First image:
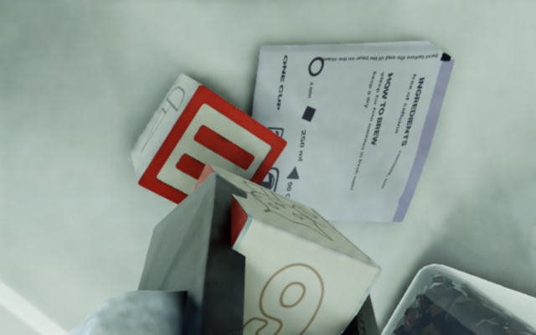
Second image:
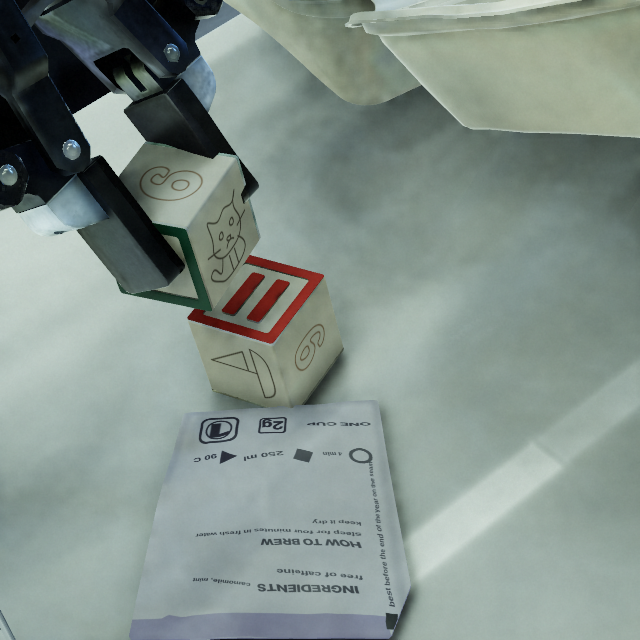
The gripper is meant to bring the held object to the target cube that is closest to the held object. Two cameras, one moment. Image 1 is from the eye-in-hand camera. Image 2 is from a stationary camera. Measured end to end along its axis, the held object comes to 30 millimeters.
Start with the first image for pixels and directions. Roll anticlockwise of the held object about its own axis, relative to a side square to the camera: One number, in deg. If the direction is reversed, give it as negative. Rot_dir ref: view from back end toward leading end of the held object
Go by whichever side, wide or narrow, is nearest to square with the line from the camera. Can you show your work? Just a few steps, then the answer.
Across its leading end, its midline runs from (206,293) to (263,186)
Square to the camera, that would run from (179,274) to (286,207)
So it's rolled about 34° anticlockwise
So: 34
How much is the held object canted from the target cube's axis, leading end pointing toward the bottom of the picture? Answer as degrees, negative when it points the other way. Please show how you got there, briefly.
Leading end at (234,240)
30 mm back along its center line: (281,318)
If it were straight, that would be at (281,320)
The difference has a component of 2.3 px toward the top of the picture
At about 4.77 px/mm, that's 2.3 / 4.77 = 0.5 mm
Its back end leans asin(0.5 / 30) = 1° that way, so its leading end points toward the bottom of the picture
So: 1
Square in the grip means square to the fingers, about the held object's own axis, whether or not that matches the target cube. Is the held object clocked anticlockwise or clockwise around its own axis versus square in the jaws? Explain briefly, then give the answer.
Across its leading end, its midline runs from (206,293) to (263,186)
Square in the fingers, that would run from (198,290) to (270,190)
So it's rolled about 9° anticlockwise
So: anticlockwise
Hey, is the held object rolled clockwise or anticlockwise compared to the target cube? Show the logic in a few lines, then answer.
Across its leading end, its midline runs from (206,293) to (263,186)
Matched to the target cube, that would run from (200,291) to (268,188)
So it's rolled about 6° anticlockwise
So: anticlockwise
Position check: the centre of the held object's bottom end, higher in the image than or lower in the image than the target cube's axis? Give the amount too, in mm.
14.6 mm lower
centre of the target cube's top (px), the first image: (216,162)
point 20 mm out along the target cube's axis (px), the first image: (238,189)
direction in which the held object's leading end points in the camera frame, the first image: [-0.35, -0.29, 0.89]
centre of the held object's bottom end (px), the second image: (191,265)
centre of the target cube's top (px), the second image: (255,295)
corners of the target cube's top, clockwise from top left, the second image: (239,250), (325,273), (272,344), (184,318)
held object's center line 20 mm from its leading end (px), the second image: (173,211)
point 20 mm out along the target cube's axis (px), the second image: (239,244)
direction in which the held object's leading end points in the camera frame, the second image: [0.18, 0.70, 0.69]
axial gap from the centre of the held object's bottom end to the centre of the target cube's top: 15.9 mm
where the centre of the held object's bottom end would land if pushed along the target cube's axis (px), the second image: (205,306)
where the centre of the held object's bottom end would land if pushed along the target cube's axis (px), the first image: (218,213)
